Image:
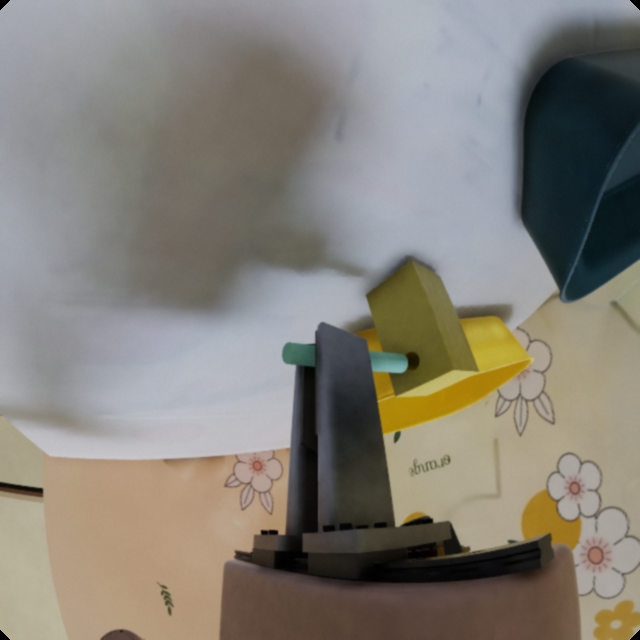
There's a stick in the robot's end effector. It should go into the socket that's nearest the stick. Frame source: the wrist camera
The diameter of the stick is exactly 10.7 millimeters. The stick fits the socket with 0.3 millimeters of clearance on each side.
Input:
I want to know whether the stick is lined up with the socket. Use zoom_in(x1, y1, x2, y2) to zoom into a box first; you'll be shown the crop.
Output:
zoom_in(360, 310, 460, 410)
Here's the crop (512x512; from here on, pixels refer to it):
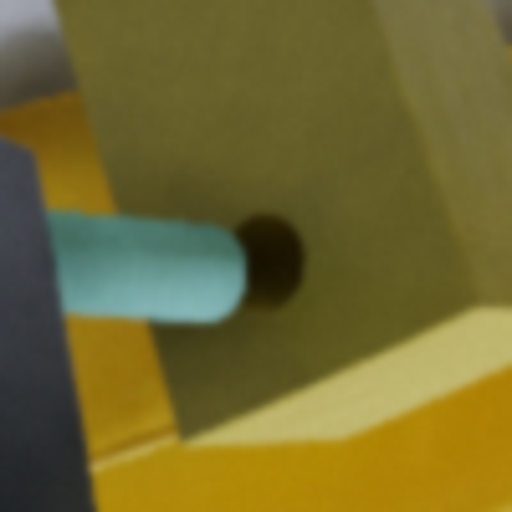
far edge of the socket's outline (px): [222, 259]
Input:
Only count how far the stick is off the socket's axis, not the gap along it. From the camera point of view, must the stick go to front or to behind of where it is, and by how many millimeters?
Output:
To front, 2.0 mm
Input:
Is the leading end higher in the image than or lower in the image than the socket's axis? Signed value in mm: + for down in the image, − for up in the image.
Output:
1.8
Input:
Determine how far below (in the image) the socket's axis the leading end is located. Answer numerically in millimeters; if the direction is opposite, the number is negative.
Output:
1.8
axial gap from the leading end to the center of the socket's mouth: 7.1 mm
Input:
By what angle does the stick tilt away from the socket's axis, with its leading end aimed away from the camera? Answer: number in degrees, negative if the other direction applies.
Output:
-4
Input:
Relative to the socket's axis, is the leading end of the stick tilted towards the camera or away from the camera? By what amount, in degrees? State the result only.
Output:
towards, 4°
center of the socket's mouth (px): [262, 263]
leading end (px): [210, 274]
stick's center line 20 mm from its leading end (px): [85, 264]
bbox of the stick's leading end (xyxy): [174, 225, 248, 322]
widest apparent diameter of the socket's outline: 100 px
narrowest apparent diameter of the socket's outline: 82 px
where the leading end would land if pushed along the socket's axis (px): [246, 277]
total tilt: 4°
